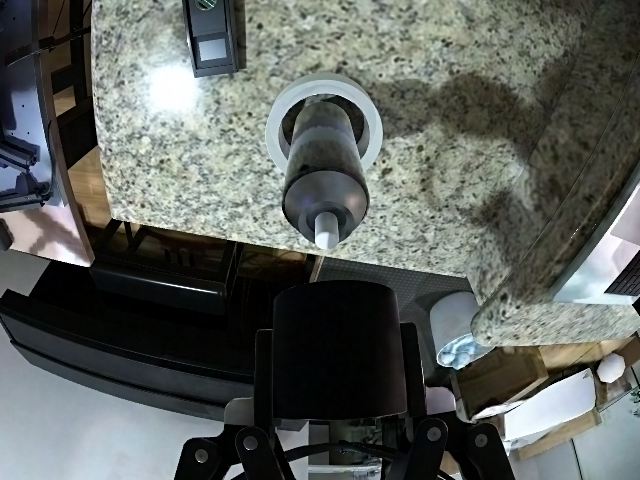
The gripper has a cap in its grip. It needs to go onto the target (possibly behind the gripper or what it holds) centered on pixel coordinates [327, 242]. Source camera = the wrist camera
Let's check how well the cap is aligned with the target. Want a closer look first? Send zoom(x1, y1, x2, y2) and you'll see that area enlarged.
zoom(250, 210, 450, 410)
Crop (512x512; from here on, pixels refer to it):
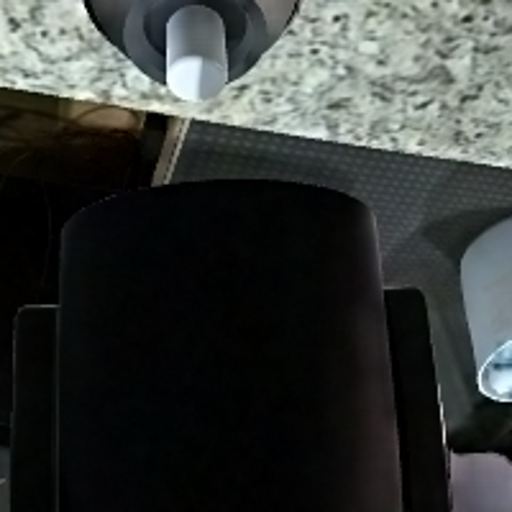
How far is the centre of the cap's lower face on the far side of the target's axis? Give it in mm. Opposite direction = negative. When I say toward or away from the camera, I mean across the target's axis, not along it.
2.0
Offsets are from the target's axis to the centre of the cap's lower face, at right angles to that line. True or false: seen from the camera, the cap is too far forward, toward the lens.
False
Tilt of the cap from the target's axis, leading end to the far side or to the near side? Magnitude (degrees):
Near side, 19°
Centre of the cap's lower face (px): (218, 237)
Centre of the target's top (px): (197, 82)
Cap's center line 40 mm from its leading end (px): (228, 483)
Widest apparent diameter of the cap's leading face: 314 px
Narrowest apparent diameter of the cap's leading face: 99 px
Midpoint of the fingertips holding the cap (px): (220, 301)
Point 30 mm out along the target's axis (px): (201, 201)
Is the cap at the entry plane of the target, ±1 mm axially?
No
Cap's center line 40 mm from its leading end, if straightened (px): (228, 467)
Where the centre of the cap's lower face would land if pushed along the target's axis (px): (211, 88)
